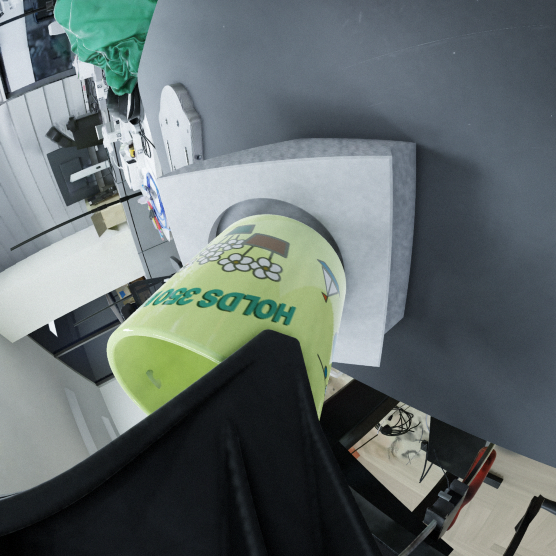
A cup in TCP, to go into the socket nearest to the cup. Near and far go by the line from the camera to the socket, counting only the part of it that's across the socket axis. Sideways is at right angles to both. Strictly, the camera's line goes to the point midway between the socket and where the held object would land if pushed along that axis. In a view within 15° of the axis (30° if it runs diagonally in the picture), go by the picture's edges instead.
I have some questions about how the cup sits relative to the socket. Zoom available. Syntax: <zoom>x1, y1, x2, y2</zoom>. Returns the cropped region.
<zoom>140, 130, 380, 370</zoom>
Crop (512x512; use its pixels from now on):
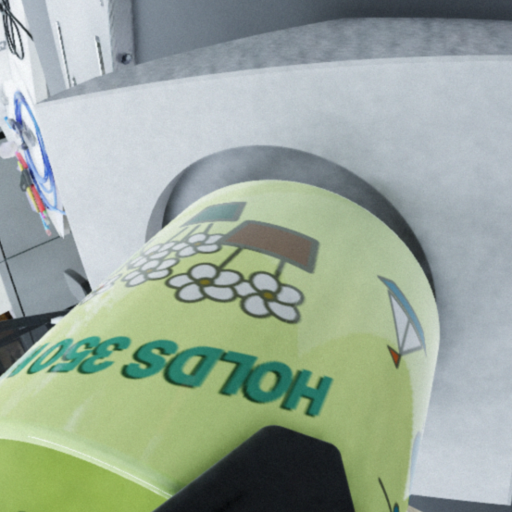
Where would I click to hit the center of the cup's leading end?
(289,319)
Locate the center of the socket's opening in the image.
(279,294)
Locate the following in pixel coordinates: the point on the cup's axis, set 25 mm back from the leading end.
(259,373)
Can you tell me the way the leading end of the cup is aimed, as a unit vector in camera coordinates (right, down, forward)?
[0.29, -0.52, 0.80]
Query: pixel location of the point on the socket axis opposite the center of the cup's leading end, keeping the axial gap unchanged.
(272,306)
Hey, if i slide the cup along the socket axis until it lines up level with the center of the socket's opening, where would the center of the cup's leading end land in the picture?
(296,308)
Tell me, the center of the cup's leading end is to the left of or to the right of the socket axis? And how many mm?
6.2 mm right
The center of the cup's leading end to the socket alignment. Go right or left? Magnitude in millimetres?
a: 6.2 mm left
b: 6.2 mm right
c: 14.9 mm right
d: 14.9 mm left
a
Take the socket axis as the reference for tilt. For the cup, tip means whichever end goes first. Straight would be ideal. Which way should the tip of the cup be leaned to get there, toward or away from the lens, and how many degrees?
Toward the lens, 3°
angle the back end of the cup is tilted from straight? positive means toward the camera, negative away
+3°
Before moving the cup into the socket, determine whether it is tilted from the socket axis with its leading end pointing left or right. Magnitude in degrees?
1° left
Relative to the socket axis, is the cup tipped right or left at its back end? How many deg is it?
1° right
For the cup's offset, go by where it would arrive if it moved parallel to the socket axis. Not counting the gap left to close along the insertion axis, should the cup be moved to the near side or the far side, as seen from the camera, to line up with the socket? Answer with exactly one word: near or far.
near
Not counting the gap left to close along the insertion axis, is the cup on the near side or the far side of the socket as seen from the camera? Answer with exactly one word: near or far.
far
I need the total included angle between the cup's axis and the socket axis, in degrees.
3
